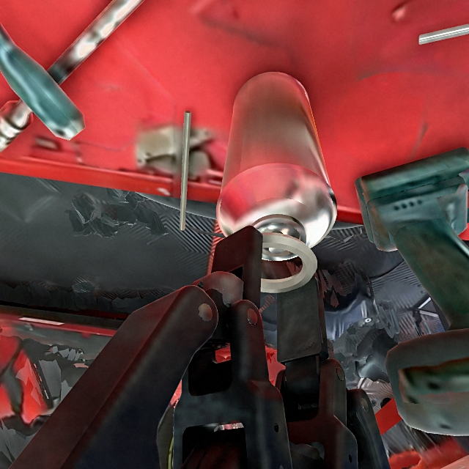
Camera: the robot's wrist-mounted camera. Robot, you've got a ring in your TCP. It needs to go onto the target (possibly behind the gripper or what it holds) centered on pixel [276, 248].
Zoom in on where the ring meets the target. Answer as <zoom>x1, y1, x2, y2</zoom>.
<zoom>210, 220, 340, 350</zoom>
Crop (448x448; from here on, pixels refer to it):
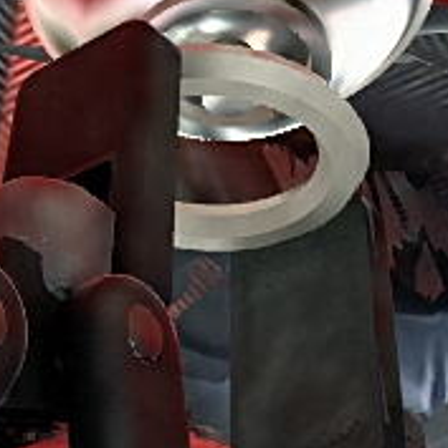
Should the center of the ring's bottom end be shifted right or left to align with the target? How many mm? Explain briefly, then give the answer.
Leading end at (208, 138), target at (230, 98)
Gap along the axis ≈ 13.2 mm
Pushed straight on, it lands at (207, 70)
Its miss has a component of 22.2 px left
Scale that way ≈ 7.08 px/mm
Offset = 22.2 / 7.08 = 3.1 mm
Answer: 3.1 mm right
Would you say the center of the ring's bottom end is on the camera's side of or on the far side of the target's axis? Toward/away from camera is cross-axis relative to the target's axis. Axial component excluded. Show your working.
Leading end at (208, 138), target at (230, 98)
Gap along the axis ≈ 13.2 mm
Pushed straight on, it lands at (207, 70)
Its miss has a component of 28.2 px towards the camera
Scale that way ≈ 5.03 px/mm
Offset = 28.2 / 5.03 = 5.6 mm
Answer: Camera's side
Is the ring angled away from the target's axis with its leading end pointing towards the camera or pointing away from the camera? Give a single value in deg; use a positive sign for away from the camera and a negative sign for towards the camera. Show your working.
If it were straight, the ring would be seen about 47° from end-on
It's seen about 53° from end-on
Its back end leans 53 - 47 = 6° away from the camera, so its leading end points towards the camera
Answer: -6
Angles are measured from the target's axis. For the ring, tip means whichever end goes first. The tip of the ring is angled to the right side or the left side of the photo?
It is angled to the right side.
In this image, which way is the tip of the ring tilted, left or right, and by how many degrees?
Right, 3 degrees
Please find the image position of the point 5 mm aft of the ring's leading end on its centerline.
(207, 169)
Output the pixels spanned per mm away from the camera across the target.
4.9
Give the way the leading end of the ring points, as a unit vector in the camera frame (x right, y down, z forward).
[0.10, -0.75, 0.65]
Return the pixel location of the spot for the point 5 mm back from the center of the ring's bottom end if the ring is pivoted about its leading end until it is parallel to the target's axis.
(209, 166)
